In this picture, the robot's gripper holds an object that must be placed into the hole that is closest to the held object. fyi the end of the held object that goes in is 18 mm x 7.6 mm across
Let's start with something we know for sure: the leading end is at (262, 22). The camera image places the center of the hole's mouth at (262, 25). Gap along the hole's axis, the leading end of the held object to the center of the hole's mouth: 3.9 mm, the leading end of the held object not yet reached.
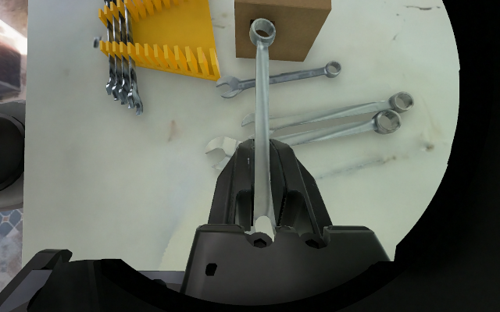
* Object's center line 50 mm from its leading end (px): (261, 85)
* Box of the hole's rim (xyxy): [249, 19, 276, 31]
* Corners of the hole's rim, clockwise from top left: (249, 19), (276, 21), (273, 31), (249, 29)
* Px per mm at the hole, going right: 1.3
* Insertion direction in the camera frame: [0.02, -0.99, 0.15]
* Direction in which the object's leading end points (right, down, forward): [0.02, -0.98, 0.20]
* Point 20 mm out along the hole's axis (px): (261, 49)
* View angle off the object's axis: 41°
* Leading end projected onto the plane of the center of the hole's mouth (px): (262, 18)
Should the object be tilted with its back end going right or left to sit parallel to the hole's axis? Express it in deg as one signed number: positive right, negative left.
0
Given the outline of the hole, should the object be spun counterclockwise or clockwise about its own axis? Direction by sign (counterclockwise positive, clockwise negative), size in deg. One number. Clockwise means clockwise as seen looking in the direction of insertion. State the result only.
8
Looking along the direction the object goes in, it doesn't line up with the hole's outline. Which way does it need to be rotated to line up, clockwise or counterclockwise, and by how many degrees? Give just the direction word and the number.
counterclockwise 8
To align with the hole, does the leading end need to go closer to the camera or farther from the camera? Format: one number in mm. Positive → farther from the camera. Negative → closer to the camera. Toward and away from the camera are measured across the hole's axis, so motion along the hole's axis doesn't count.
6
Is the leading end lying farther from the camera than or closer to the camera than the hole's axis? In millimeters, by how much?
Closer, 6 mm
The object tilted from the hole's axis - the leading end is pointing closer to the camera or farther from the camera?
Farther
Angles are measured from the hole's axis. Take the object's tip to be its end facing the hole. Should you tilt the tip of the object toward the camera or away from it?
toward
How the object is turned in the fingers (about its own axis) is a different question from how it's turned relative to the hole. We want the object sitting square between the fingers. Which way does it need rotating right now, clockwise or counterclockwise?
It needs rotating counterclockwise, by 11°.
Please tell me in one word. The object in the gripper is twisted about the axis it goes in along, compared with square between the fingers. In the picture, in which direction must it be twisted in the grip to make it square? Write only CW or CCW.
CCW
